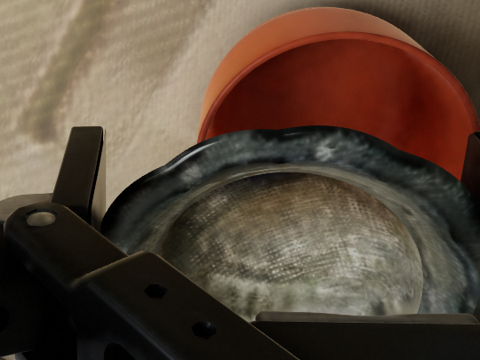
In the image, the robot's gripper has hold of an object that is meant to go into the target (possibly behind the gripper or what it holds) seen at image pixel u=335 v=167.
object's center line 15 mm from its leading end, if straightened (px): (284, 287)
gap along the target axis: 19.7 mm
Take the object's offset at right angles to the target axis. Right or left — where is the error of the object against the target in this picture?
Left
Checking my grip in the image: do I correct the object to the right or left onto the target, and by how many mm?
Right, 19.4 mm
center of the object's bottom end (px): (278, 250)
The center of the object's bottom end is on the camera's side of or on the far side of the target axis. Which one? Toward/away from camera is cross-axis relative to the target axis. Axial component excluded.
far side
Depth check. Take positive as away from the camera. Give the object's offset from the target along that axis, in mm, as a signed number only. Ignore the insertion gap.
+8.0
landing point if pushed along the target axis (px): (271, 208)
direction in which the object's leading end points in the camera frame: [0.10, -0.38, 0.92]
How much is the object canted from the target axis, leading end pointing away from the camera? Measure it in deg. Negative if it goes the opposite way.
0.7
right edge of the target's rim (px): (475, 134)
